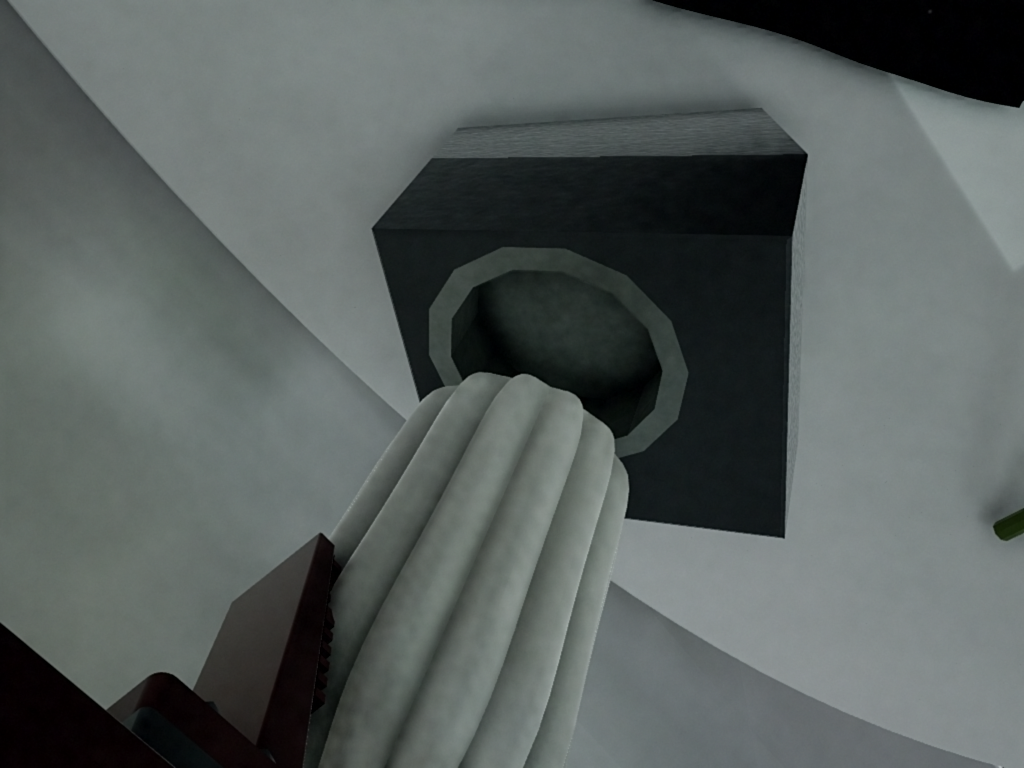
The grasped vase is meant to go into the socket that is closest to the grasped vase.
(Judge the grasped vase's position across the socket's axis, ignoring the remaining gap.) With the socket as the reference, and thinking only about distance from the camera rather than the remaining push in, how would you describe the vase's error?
Further from the camera than the target
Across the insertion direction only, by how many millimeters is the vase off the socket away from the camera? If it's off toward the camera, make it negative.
+4.5 mm
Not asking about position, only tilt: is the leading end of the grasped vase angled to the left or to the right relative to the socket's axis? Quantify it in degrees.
0.6° left
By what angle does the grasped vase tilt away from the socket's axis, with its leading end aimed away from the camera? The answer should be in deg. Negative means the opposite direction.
4.9
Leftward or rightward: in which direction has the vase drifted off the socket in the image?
Rightward
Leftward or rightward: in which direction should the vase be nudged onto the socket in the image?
Leftward
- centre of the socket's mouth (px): (552, 363)
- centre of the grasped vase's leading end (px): (523, 447)
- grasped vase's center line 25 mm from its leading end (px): (494, 514)
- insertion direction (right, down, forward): [0.31, -0.61, 0.73]
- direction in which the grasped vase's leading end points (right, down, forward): [0.28, -0.56, 0.78]
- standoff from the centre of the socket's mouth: 28.4 mm
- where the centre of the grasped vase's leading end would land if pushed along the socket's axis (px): (555, 378)
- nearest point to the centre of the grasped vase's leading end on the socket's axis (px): (520, 432)
